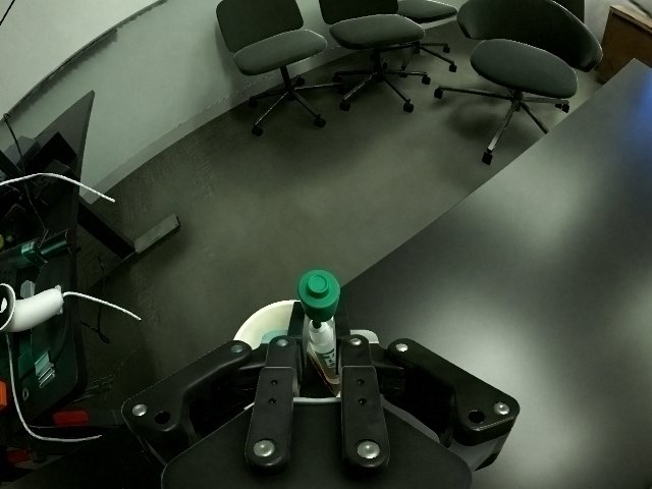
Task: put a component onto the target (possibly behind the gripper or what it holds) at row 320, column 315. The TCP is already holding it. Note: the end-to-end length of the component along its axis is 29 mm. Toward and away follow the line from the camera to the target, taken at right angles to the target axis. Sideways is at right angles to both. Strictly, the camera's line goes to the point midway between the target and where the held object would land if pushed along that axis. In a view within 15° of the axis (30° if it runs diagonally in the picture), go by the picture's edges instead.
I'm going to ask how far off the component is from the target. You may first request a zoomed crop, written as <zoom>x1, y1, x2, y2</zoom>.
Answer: <zoom>260, 250, 370, 360</zoom>
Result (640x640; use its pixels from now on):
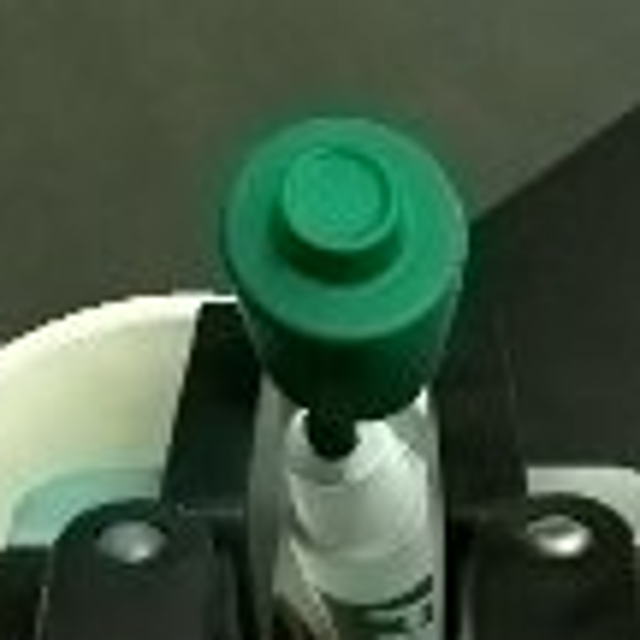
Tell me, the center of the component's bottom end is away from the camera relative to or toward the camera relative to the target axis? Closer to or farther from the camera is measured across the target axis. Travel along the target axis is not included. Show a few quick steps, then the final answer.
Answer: Leading end at [348, 336], target at [323, 411]
Gap along the axis ≈ 27.3 mm
Pushed straight on, it lands at [402, 433]
Its miss has a component of 60.2 px toward the camera
Scale that way ≈ 9.24 px/mm
Offset = 60.2 / 9.24 = 6.5 mm
=> toward
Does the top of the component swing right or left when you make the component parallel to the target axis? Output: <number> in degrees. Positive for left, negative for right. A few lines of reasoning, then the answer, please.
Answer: Leading end at [348, 336]
20 mm back along its center line: [341, 236]
If it were straight, that would be at [296, 242]
The difference has a component of 41.1 px right
At about 13.12 px/mm, that's 41.1 / 13.12 = 3.1 mm
Its top leans asin(3.1 / 20) = 9° that way, so its leading end points left
=> 9
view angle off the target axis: 23°
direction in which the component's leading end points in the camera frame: [0.01, 0.56, 0.83]
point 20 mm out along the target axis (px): [277, 340]
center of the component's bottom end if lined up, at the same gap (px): [257, 311]
